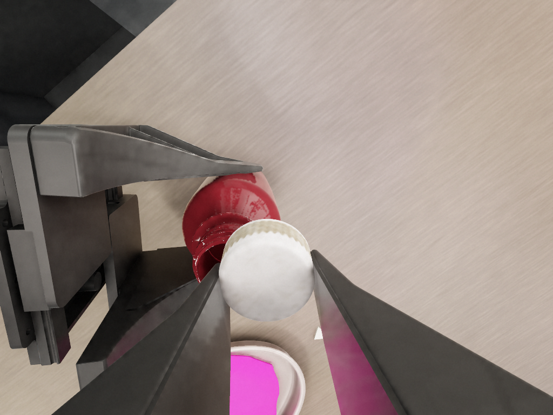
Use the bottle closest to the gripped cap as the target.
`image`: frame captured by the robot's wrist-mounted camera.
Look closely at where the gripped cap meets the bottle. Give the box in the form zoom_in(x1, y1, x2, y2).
zoom_in(160, 150, 380, 370)
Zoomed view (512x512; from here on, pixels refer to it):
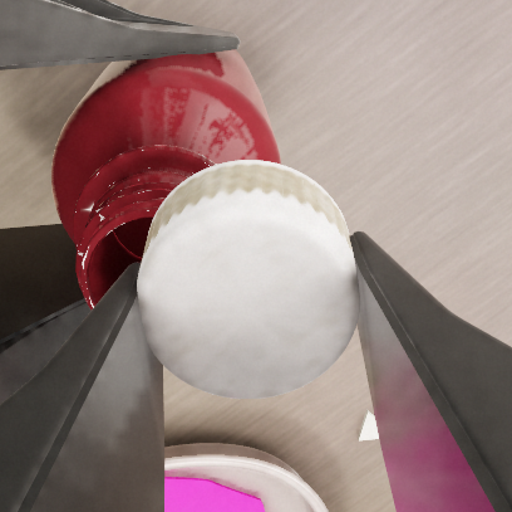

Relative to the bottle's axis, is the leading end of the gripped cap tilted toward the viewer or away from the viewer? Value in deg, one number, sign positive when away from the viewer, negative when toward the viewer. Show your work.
Leading end at (249, 253)
10 mm back along its center line: (249, 290)
If it were straight, that would be at (253, 285)
The difference has a component of 5.2 px away from the viewer
At about 6.71 px/mm, that's 5.2 / 6.71 = 0.8 mm
Its back end leans asin(0.8 / 10) = 5° that way, so its leading end points toward the viewer
=> -5

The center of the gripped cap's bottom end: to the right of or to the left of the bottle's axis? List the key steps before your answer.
Leading end at (249, 253), bottle at (153, 277)
Gap along the axis ≈ 11.5 mm
Pushed straight on, it lands at (244, 223)
Its miss has a component of 90.2 px to the right
Scale that way ≈ 6.06 px/mm
Offset = 90.2 / 6.06 = 14.9 mm
=> right

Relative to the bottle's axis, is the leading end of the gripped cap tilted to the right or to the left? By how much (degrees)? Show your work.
Leading end at (249, 253)
10 mm back along its center line: (249, 290)
If it were straight, that would be at (253, 285)
The difference has a component of 4.1 px to the left
At about 7.37 px/mm, that's 4.1 / 7.37 = 0.6 mm
Its back end leans asin(0.6 / 10) = 3° that way, so its leading end points to the right
=> 3 degrees right

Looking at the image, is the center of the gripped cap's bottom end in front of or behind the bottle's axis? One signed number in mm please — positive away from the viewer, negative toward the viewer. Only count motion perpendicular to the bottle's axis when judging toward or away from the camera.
-9.9

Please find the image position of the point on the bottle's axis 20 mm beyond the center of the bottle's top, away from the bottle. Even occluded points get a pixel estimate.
(142, 345)

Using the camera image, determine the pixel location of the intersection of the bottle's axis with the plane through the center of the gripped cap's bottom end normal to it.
(147, 313)

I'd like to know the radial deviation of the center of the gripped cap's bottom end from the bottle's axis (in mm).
17.9
